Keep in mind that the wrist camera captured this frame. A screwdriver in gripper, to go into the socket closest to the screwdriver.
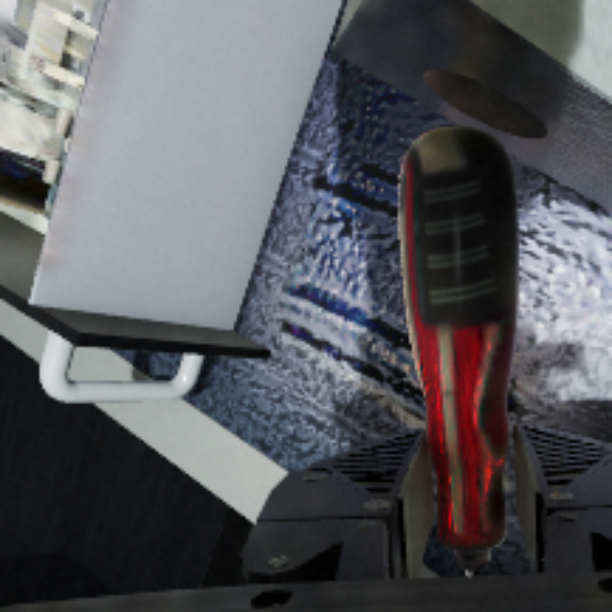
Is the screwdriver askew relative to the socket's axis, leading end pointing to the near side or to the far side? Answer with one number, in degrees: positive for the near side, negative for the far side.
-3

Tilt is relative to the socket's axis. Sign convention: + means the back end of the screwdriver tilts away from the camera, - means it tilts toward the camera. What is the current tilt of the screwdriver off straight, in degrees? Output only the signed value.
-3

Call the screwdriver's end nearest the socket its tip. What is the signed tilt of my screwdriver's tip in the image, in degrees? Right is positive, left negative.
-26°

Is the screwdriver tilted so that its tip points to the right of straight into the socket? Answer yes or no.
no

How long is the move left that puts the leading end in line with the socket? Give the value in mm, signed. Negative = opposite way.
-5

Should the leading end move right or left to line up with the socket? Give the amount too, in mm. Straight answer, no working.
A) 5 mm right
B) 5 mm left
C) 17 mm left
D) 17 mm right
A

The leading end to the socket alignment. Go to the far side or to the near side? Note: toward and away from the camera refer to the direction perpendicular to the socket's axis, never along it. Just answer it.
near side

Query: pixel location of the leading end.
(454, 127)

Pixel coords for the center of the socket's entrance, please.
(486, 106)

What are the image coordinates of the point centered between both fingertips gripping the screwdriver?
(473, 470)

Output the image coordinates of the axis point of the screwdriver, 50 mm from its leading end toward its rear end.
(463, 321)

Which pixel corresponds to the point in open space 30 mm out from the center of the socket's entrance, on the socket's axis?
(439, 224)

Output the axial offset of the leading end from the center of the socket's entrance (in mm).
6 mm

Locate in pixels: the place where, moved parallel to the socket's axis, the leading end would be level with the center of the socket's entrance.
(462, 106)
